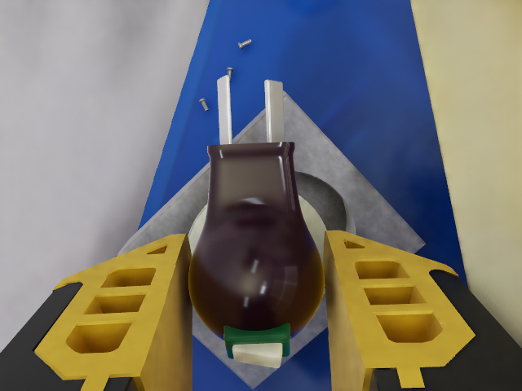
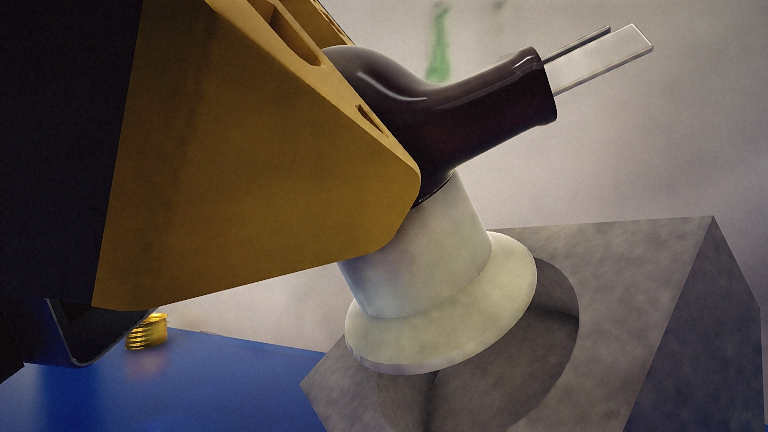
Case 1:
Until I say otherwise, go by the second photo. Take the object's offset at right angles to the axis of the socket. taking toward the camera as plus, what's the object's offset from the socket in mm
-9.8 mm
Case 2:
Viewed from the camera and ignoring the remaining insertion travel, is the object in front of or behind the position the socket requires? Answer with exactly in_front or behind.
behind
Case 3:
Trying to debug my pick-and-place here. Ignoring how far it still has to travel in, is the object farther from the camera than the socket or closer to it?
Farther
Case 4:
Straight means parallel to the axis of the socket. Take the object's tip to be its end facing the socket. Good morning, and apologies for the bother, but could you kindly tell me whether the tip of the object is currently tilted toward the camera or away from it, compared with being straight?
Away
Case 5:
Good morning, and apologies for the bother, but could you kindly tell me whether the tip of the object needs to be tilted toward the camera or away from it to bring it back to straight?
Toward
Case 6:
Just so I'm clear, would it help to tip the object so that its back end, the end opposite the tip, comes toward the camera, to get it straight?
No
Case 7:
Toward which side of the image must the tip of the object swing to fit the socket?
Right
